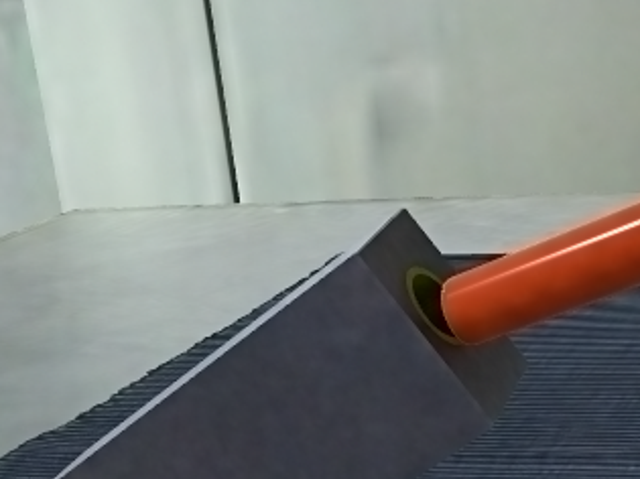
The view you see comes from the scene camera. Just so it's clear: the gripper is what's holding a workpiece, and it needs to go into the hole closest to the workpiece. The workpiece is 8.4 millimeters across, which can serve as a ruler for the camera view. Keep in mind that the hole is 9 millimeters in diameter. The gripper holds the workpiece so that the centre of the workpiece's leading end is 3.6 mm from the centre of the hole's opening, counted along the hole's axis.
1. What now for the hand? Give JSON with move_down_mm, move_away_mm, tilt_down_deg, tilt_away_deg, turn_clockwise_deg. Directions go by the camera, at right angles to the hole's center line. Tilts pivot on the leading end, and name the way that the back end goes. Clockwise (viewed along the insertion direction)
{"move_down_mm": -2.3, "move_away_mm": 3.6, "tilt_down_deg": -12, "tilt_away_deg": 6, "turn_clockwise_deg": 0}
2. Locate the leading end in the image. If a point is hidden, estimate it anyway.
(461,312)
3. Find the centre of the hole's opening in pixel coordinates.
(437,305)
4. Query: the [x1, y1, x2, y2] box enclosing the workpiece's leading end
[440, 278, 482, 346]
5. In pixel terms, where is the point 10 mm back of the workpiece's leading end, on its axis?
(532,284)
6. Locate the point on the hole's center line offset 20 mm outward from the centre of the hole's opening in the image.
(566,212)
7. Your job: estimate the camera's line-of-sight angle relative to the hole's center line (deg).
65
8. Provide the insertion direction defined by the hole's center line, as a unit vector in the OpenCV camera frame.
[-0.74, 0.53, 0.41]
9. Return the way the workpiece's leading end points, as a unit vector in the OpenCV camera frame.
[-0.81, 0.31, 0.50]
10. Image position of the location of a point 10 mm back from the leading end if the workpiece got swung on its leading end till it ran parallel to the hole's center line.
(526,265)
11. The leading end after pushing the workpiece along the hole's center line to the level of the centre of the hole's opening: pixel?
(438,328)
